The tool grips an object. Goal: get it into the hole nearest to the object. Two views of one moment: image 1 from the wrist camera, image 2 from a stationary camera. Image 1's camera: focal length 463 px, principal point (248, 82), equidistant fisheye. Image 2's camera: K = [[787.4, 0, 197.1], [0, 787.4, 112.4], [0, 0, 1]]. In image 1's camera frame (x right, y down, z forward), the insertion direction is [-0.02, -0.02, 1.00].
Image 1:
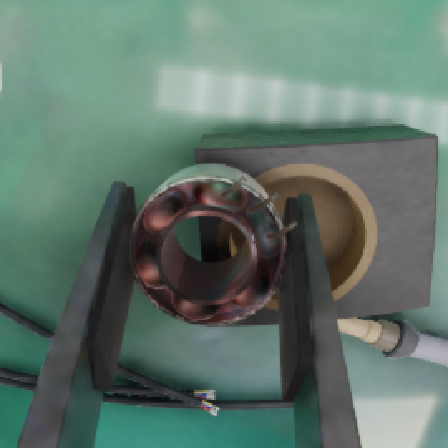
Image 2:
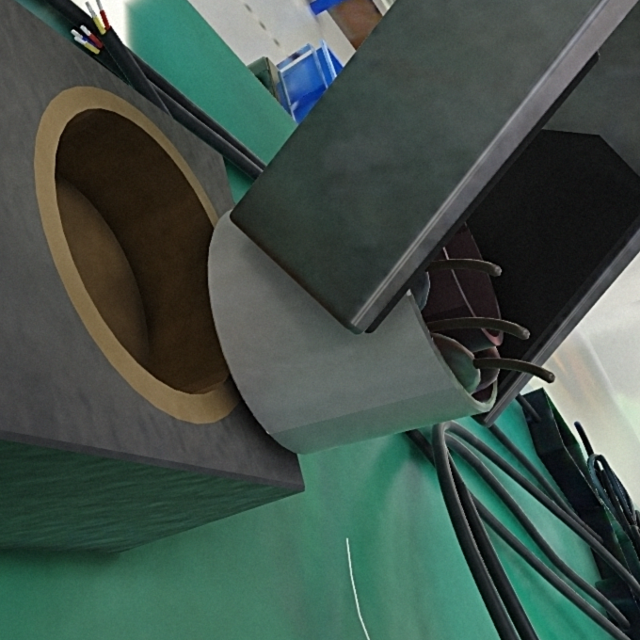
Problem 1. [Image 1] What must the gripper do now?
Tilt the object's tail end 5° away from the camera, pivoting on its leading end. Shift the object 30.1 mm right and 10.2 mm away from the camera. Then slide it straight in.
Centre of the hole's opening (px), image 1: (299, 242)
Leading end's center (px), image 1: (211, 227)
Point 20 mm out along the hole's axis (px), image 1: (306, 263)
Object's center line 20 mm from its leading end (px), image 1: (208, 242)
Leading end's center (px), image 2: (274, 324)
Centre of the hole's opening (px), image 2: (156, 242)
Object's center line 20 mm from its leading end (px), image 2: (373, 292)
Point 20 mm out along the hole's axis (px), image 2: (259, 191)
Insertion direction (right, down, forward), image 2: [-0.82, 0.45, 0.34]
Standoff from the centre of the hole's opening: 3.7 mm
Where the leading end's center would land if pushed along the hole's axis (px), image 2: (257, 332)
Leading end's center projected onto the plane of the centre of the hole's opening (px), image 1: (211, 224)
